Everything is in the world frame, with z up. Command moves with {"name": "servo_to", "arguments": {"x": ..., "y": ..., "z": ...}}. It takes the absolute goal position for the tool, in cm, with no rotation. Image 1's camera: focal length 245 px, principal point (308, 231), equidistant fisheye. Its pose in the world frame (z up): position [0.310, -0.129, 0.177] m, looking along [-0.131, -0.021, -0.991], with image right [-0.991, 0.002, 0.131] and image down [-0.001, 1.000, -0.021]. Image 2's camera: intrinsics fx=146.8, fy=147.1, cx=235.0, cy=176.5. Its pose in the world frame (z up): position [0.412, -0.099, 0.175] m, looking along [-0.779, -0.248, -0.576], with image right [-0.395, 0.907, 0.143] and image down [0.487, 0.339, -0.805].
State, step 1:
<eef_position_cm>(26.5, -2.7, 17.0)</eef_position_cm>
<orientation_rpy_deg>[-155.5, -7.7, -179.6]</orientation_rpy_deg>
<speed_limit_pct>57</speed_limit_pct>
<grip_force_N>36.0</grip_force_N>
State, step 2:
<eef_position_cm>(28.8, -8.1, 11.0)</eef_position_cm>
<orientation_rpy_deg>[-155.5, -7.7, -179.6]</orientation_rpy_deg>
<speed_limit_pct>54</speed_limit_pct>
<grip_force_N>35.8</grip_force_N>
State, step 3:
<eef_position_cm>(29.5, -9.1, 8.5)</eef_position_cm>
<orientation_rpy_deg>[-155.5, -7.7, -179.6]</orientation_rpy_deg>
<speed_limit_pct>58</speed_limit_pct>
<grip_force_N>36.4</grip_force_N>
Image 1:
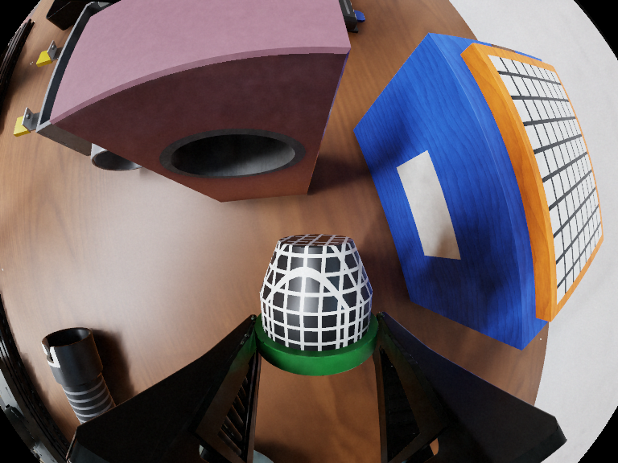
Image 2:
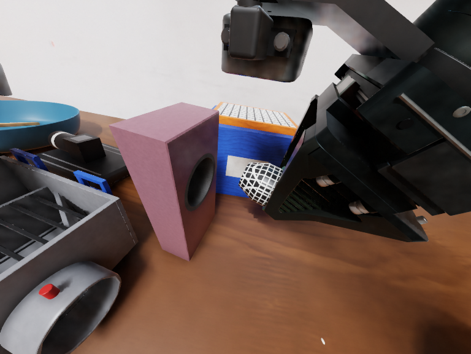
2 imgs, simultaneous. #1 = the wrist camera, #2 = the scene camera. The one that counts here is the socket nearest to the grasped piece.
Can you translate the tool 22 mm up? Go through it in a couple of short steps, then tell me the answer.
Now at (29.5, -9.1, 8.5)
Move by (0.0, 0.0, 2.2)
x: 29.5 + 0.0 = 29.5
y: -9.1 + 0.0 = -9.1
z: 8.5 + 2.2 = 10.7
=> {"name": "servo_to", "arguments": {"x": 29.5, "y": -9.1, "z": 10.7}}
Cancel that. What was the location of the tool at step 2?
(28.8, -8.1, 11.0)
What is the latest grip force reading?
36.4 N
